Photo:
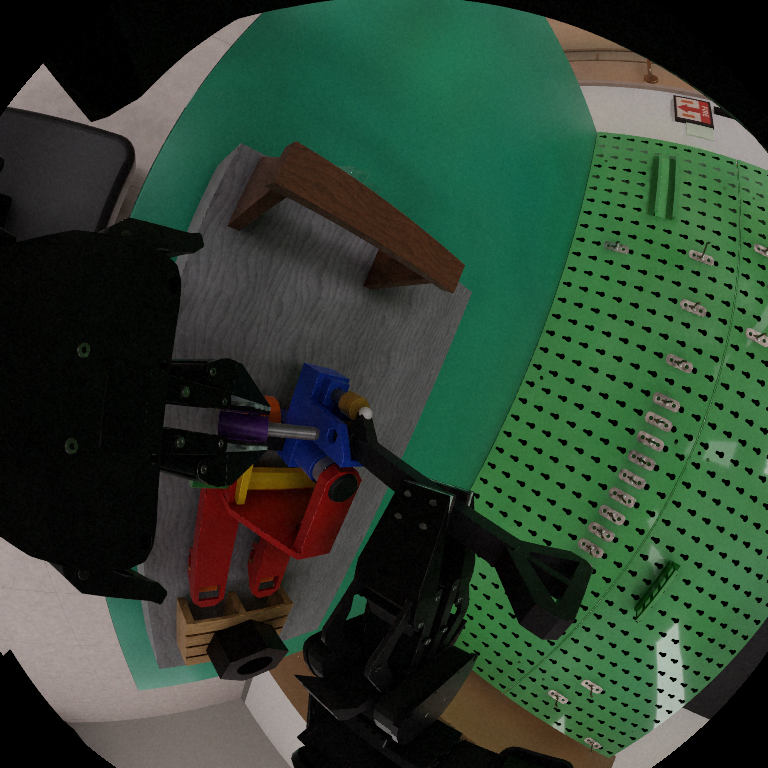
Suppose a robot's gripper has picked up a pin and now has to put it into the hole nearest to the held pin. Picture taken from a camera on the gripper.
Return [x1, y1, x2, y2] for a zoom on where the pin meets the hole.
[270, 380, 370, 480]
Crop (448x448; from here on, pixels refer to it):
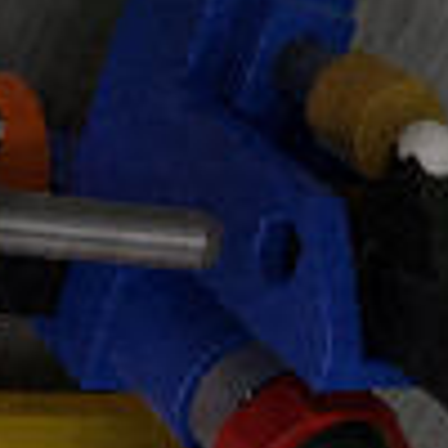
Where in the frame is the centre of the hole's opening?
[277, 249]
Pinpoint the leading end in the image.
[216, 241]
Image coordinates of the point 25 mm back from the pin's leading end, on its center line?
[28, 224]
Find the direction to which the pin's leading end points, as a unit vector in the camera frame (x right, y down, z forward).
[0.91, 0.13, 0.40]
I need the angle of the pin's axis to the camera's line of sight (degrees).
77°
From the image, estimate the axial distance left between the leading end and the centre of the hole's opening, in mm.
4.5 mm
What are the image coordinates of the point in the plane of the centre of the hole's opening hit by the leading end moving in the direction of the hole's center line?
[244, 244]
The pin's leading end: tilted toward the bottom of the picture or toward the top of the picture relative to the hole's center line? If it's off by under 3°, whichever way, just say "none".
none
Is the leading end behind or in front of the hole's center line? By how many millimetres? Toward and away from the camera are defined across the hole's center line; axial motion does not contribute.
behind, 7.3 mm
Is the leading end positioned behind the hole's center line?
yes
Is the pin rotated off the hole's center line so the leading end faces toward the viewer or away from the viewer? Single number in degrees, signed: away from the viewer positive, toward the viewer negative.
-22
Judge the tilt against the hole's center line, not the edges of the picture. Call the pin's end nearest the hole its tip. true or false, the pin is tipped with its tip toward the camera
true
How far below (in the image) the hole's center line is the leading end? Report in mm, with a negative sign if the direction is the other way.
-0.3
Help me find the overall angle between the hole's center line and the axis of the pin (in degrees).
22°
